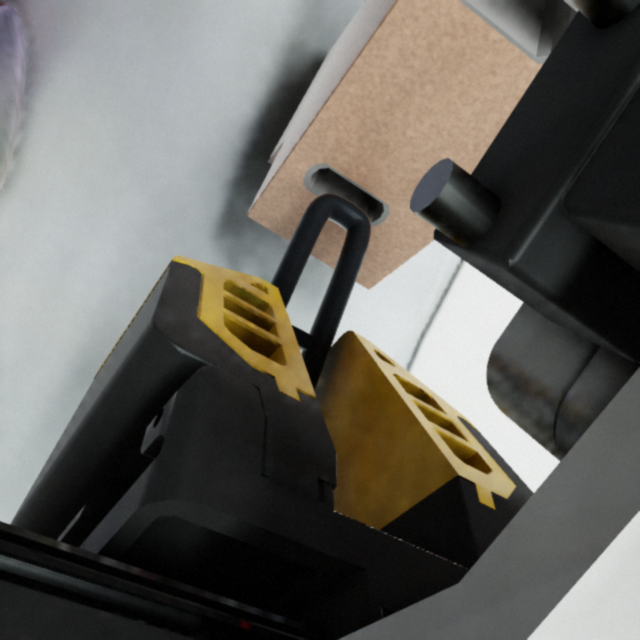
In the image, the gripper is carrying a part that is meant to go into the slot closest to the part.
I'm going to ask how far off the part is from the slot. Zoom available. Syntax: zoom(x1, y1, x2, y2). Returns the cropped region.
zoom(220, 130, 460, 370)
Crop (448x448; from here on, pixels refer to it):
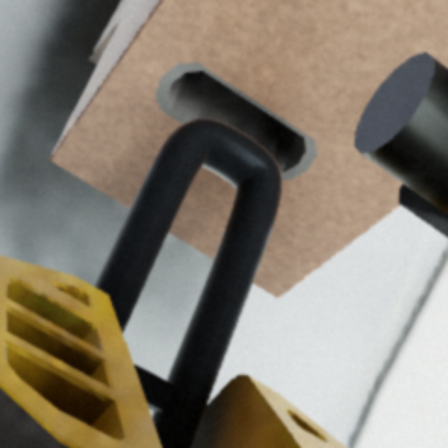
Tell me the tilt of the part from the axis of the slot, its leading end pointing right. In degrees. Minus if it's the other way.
1
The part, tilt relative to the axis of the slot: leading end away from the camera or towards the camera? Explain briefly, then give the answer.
If it were straight, the part would be seen about 47° from end-on
It's seen about 60° from end-on
Its tail end leans 60 - 47 = 13° away from the camera, so its leading end points towards the camera
Final answer: Towards
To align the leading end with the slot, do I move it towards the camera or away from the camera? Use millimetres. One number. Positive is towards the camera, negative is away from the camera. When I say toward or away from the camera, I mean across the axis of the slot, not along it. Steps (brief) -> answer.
Leading end at x=237, y=136, slot at x=236, y=124
Gap along the axis ≈ 3.8 mm
Pushed straight in, it lands at x=244, y=118
Its miss has a component of 8.5 px towards the camera
Scale that way ≈ 4.78 px/mm
Offset = 8.5 / 4.78 = 1.8 mm
Final answer: -1.8
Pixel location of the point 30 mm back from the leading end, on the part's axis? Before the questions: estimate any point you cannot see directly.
x=163, y=313
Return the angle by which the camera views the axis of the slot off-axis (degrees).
46 degrees
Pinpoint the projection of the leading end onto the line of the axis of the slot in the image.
x=229, y=141
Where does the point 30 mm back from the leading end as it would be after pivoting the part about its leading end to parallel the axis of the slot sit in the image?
x=176, y=293
